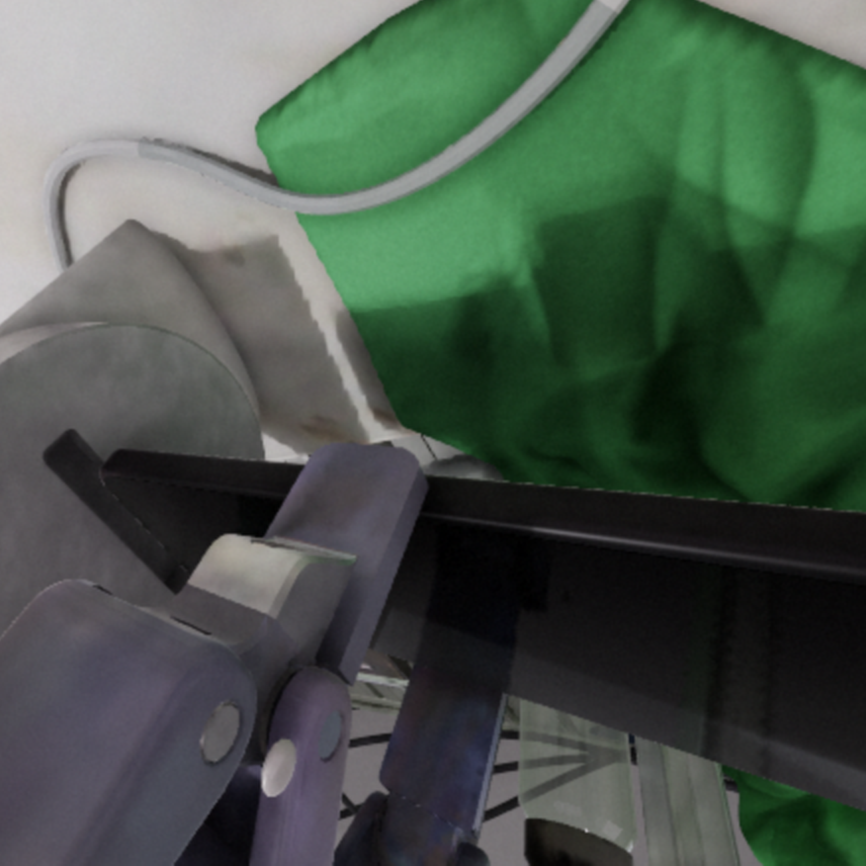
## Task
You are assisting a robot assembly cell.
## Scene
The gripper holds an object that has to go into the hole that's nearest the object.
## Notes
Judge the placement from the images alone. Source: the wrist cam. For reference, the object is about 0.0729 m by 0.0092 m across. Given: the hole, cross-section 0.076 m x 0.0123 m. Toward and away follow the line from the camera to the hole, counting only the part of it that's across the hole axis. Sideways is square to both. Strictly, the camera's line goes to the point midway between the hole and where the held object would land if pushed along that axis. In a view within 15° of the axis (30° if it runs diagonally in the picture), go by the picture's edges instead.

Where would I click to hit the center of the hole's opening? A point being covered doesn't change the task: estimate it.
(130, 520)
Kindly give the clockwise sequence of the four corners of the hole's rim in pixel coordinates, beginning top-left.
(38, 456), (71, 425), (199, 569), (177, 597)
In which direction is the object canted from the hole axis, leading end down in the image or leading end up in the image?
down
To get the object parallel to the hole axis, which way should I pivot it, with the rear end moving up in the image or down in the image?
down
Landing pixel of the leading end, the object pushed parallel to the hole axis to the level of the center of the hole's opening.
(151, 523)
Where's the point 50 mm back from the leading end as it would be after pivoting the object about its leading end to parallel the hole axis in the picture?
(271, 581)
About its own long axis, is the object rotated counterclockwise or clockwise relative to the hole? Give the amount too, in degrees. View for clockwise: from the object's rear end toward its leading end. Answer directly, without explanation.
counterclockwise, 1°
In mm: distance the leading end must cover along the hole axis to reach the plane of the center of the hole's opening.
6.6 mm
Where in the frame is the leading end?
(162, 528)
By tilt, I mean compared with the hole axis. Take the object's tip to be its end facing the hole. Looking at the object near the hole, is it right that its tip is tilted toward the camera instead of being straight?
Yes
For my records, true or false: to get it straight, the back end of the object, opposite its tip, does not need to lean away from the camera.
True
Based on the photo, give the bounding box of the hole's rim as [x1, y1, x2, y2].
[38, 425, 199, 597]
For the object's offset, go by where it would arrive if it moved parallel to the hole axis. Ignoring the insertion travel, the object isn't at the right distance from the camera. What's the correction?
Bring it closer to the camera.
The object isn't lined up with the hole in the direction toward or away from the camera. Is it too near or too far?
Too far
